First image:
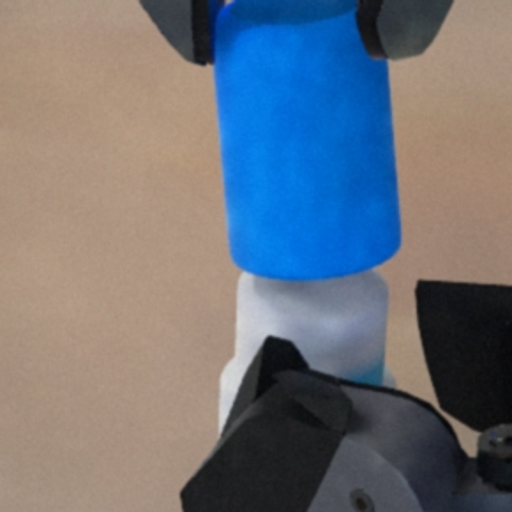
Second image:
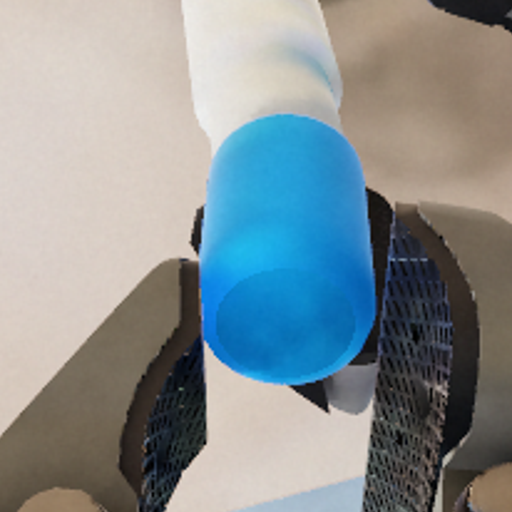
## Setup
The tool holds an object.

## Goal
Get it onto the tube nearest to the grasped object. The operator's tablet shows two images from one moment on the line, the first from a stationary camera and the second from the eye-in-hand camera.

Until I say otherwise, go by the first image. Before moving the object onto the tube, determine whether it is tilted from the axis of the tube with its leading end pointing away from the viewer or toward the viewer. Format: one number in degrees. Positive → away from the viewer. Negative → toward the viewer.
-9

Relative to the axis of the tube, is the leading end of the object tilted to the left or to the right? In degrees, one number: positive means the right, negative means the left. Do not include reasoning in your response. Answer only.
7
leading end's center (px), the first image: (315, 247)
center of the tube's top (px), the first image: (313, 282)
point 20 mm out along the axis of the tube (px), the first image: (319, 161)
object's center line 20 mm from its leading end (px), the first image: (304, 114)
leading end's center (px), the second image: (286, 183)
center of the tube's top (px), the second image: (281, 159)
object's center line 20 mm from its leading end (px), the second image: (285, 255)
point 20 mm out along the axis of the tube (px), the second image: (297, 242)
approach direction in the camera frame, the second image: [-0.14, -0.73, 0.67]
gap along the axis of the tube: 6 mm
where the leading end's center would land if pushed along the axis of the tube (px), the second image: (281, 160)
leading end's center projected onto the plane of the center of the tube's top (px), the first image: (314, 283)

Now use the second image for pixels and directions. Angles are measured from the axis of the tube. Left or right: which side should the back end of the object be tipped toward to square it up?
Right
